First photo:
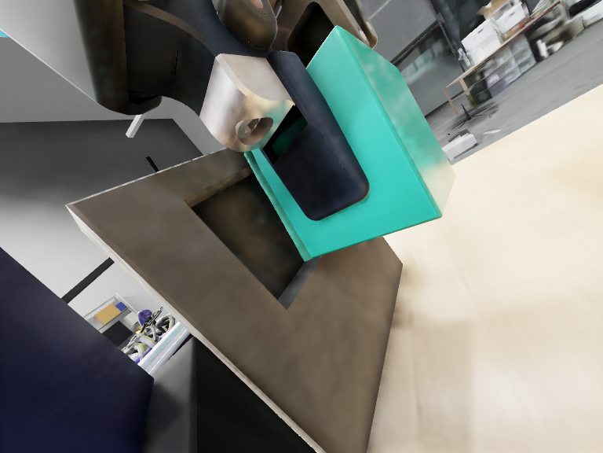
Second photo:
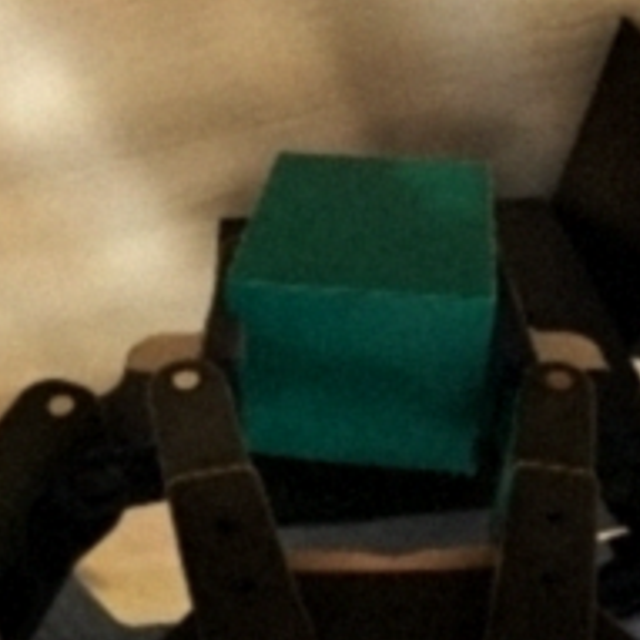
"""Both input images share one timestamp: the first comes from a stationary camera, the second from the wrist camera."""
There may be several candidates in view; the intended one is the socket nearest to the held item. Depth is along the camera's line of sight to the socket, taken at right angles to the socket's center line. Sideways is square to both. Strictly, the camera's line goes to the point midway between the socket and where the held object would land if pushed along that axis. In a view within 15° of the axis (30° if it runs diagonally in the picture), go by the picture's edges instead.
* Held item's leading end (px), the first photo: x=309, y=194
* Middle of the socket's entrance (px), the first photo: x=281, y=218
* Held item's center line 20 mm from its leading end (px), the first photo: x=343, y=170
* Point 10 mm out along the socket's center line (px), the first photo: x=297, y=208
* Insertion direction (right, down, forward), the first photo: [-0.61, 0.34, 0.71]
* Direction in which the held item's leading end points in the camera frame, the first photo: [-0.61, 0.33, 0.72]
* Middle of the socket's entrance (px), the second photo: x=460, y=388
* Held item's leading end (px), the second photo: x=370, y=390
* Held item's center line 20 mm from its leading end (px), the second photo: x=372, y=321
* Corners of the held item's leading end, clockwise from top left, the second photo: x=286, y=316, x=475, y=330, x=474, y=477, x=246, y=456
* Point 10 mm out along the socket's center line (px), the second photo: x=464, y=355
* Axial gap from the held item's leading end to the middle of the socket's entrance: 1.7 mm
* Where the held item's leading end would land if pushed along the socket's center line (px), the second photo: x=370, y=395
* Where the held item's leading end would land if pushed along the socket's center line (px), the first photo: x=306, y=196
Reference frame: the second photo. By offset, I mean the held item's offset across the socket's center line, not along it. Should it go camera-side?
No.
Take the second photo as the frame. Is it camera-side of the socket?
Yes.
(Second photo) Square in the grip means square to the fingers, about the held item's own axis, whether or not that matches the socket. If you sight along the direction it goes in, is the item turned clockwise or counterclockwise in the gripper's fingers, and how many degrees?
Clockwise, 9 degrees
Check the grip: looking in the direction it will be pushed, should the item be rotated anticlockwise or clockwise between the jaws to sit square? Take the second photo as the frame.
It should be rotated anticlockwise between the jaws.
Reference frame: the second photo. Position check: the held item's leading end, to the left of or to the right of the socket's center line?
Left
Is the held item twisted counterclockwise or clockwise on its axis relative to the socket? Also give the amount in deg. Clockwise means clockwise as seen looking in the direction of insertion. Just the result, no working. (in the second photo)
13° clockwise
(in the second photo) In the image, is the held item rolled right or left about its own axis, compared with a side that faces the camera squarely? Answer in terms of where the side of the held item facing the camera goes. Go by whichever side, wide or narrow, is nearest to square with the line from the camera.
Left
